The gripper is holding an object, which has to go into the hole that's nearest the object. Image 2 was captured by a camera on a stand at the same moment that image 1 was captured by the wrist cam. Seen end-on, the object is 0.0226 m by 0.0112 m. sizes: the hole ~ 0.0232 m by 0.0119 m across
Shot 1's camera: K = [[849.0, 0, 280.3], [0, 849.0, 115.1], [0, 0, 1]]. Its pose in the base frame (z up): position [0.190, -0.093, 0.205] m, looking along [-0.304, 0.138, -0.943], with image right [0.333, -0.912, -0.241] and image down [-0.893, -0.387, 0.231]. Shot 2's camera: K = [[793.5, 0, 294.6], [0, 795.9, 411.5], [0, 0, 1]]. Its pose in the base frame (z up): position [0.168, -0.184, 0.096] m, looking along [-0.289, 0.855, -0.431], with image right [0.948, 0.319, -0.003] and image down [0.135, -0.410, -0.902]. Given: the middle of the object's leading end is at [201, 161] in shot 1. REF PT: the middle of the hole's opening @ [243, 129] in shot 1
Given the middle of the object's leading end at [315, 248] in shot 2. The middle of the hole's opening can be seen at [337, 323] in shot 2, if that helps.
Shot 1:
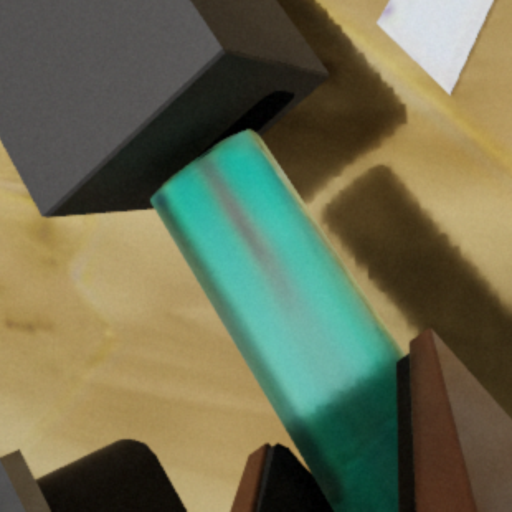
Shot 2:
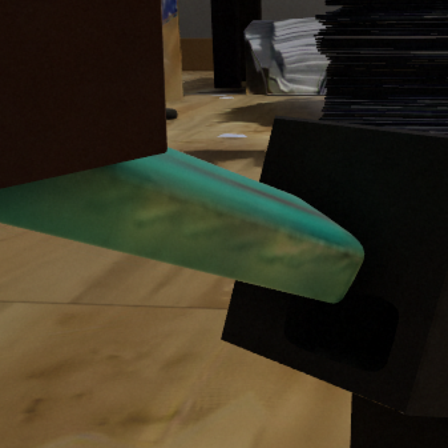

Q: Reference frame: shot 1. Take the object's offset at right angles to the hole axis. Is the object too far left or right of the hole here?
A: left
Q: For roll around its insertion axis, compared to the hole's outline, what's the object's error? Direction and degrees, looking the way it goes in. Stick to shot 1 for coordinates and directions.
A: Clockwise 17.0°
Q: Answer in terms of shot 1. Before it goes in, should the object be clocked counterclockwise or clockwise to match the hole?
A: counterclockwise
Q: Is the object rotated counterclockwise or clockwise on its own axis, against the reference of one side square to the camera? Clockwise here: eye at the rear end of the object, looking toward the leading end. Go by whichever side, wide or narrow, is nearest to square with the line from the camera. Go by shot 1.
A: counterclockwise
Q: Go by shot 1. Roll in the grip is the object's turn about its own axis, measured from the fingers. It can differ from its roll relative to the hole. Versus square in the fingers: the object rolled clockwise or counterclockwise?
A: clockwise
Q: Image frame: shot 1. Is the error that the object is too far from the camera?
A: No
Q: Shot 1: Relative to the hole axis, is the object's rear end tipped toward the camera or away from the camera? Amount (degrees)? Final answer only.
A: toward, 1.4 deg
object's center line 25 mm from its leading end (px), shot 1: [274, 276]
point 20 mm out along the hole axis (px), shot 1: [300, 214]
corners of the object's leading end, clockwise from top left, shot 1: [142, 190], [241, 120], [256, 134], [164, 199]
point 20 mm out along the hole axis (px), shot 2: [249, 307]
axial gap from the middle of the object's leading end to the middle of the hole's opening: 3.2 mm
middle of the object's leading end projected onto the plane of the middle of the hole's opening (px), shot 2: [327, 252]
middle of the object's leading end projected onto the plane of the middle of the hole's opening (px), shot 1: [192, 147]
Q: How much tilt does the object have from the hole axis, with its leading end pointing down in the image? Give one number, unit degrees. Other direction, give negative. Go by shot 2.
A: +1.2
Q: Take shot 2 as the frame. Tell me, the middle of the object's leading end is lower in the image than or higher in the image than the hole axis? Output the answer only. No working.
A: higher
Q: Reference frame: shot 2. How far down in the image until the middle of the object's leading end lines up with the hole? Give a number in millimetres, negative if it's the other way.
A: +10.8
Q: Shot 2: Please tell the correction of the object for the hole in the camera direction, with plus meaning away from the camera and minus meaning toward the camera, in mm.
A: -5.6 mm
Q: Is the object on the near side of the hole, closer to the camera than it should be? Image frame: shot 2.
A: No
